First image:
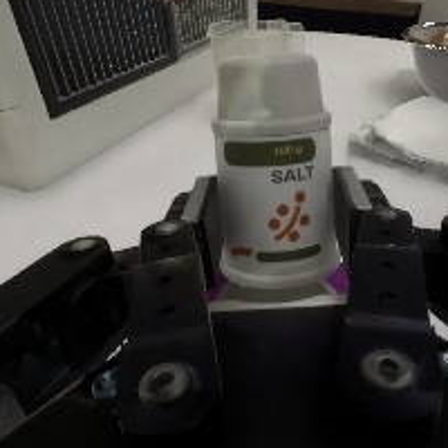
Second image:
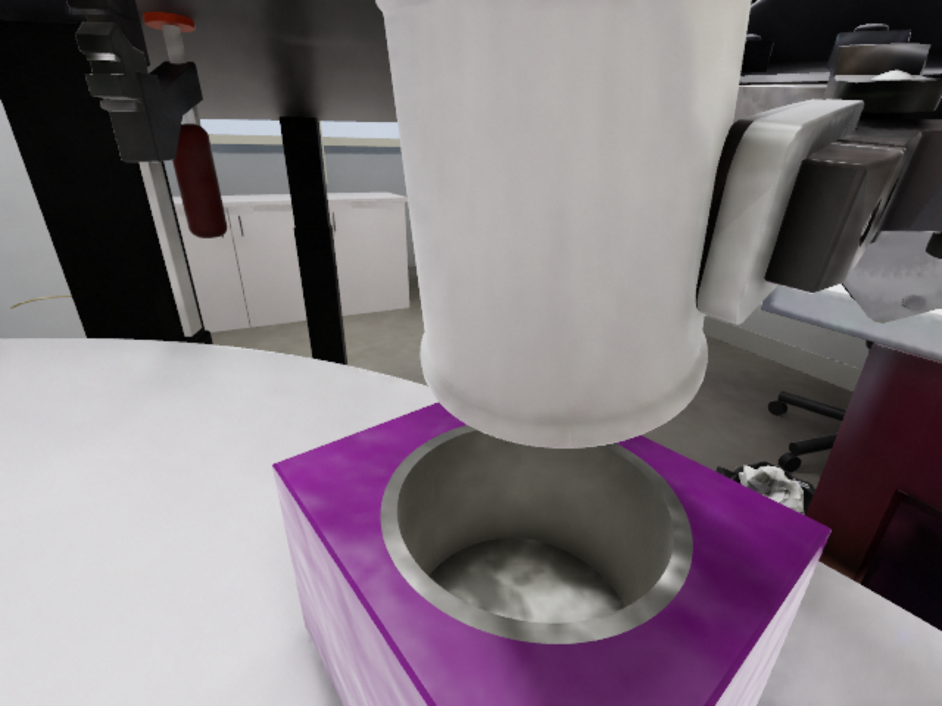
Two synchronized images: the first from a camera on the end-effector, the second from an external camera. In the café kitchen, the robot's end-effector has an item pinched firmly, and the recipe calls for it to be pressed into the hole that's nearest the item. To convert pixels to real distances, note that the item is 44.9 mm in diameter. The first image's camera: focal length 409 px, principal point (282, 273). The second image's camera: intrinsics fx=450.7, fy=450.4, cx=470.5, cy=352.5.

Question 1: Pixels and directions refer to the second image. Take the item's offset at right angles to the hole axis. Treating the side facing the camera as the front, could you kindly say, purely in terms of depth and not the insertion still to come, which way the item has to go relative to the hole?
Toward the front

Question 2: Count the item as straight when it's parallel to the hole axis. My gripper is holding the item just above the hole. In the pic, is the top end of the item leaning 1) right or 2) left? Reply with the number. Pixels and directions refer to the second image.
2

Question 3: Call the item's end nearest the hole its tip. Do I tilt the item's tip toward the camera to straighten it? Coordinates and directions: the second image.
Yes.

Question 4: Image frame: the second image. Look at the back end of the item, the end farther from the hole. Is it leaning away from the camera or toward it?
Toward it

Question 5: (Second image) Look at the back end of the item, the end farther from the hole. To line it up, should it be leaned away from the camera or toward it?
Away

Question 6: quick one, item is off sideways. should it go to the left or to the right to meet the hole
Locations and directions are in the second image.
to the left
